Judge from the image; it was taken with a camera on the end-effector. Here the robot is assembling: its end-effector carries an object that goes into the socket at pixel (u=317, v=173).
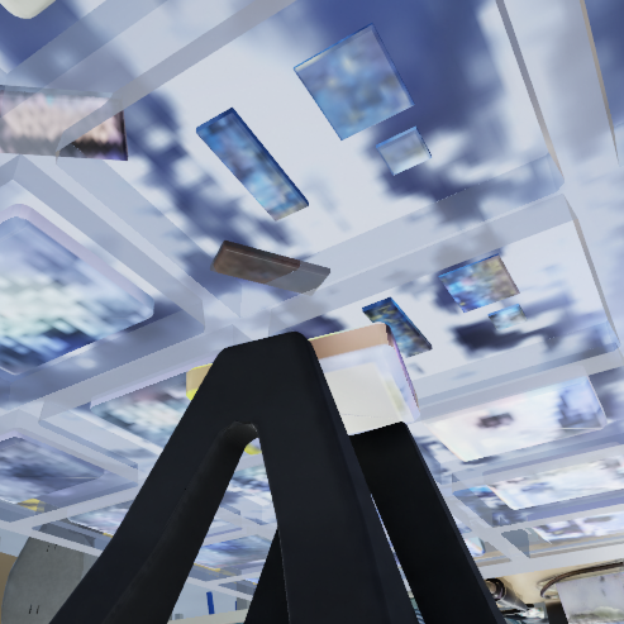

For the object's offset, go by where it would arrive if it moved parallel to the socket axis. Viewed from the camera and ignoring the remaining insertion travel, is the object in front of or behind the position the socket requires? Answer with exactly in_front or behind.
behind
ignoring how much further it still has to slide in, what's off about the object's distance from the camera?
it's too far
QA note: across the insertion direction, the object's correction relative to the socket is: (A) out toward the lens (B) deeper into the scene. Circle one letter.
A
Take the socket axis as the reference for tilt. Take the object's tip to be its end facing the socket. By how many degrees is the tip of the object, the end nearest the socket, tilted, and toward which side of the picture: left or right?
2° to the left
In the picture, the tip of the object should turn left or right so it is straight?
right
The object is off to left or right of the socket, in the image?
Left
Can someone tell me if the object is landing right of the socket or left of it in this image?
It's landing left of it.
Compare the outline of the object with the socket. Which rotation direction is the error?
Clockwise
